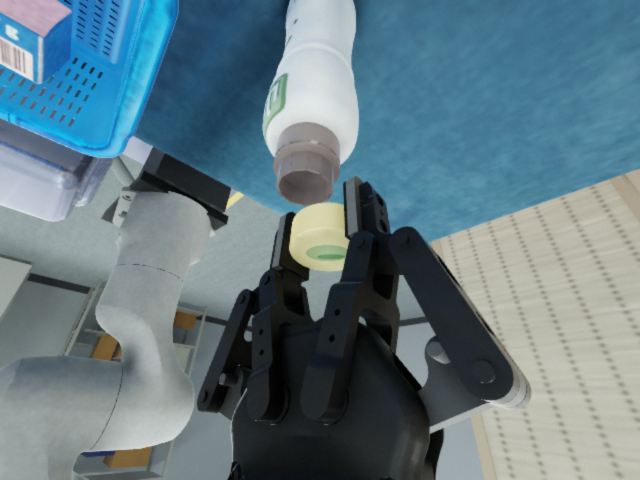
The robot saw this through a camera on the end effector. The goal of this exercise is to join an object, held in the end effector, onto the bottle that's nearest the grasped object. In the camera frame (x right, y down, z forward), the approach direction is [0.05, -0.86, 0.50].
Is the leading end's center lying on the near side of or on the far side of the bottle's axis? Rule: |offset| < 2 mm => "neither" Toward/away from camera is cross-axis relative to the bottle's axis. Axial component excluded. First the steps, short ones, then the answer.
Leading end at x=328, y=226, bottle at x=304, y=189
Gap along the axis ≈ 25.9 mm
Pushed straight on, it lands at x=330, y=189
Its miss has a component of 1.3 px to the near side
Scale that way ≈ 1.09 px/mm
Offset = 1.3 / 1.09 = 1.2 mm
Answer: neither
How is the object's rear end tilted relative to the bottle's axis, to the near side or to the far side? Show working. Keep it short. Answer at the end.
If it were straight, the object would be seen about 57° from end-on
It's seen about 52° from end-on
Its rear end leans 57 - 52 = 5° to the near side, so its leading end points to the far side
Answer: Near side
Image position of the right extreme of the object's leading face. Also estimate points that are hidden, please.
x=364, y=228
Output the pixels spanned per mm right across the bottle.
1.7
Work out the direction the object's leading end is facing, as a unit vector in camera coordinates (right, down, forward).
[0.04, -0.81, 0.58]
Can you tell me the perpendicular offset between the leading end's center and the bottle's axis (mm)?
15.3 mm
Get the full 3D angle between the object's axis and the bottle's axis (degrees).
5°
